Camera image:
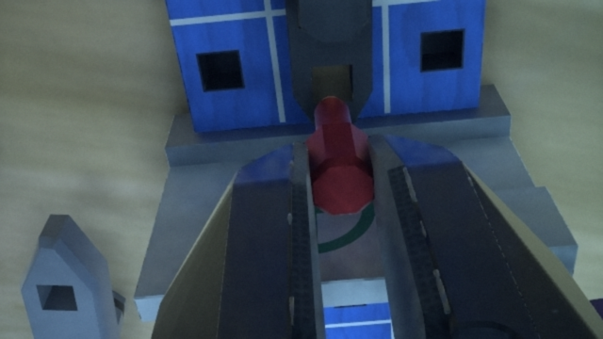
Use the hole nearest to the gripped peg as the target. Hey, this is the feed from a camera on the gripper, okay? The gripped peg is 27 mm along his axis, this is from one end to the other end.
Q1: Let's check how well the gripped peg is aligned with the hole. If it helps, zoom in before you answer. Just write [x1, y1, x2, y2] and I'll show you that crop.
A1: [240, 30, 430, 220]
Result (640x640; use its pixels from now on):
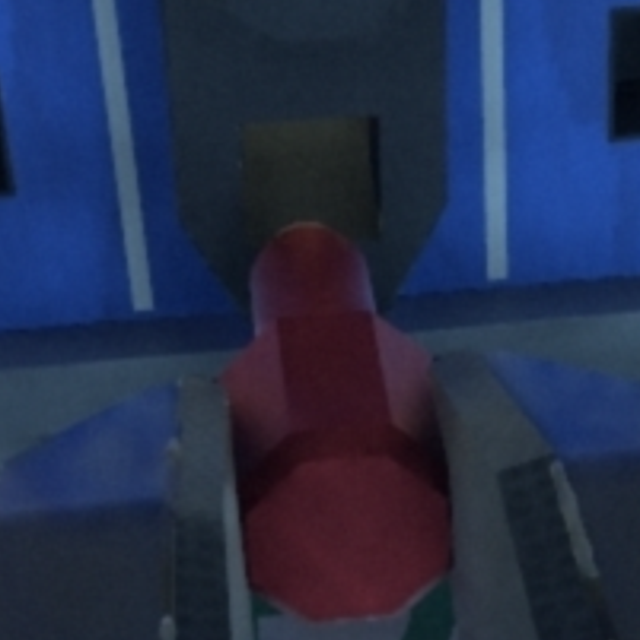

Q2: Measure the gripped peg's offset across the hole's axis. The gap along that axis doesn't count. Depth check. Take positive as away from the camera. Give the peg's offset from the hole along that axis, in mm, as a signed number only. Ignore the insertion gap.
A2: +4

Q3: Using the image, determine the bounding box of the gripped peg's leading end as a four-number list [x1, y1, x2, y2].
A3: [258, 211, 351, 294]

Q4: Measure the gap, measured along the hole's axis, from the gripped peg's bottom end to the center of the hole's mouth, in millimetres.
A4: 1

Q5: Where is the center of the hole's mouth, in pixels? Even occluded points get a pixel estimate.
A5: [311, 182]

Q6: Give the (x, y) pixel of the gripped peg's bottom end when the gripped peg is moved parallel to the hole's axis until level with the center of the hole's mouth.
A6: [304, 243]

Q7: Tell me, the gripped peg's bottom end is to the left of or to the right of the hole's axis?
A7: left

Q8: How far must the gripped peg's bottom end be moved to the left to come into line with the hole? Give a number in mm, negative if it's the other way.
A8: -1

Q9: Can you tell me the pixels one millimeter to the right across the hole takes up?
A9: 18.3

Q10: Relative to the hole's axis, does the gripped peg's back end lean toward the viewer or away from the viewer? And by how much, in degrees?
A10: 0°

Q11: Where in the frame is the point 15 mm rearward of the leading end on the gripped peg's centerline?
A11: [326, 398]

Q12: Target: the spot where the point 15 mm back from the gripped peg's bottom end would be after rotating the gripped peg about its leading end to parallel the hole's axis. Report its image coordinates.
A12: [319, 400]

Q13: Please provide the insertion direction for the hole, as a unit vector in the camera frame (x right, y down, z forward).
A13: [-0.01, -0.57, 0.82]

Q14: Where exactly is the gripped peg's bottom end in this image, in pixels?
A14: [305, 253]

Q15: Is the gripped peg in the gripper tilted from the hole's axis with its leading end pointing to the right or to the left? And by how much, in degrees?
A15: 1° left

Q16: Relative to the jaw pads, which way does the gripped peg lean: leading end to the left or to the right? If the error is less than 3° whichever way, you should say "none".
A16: none
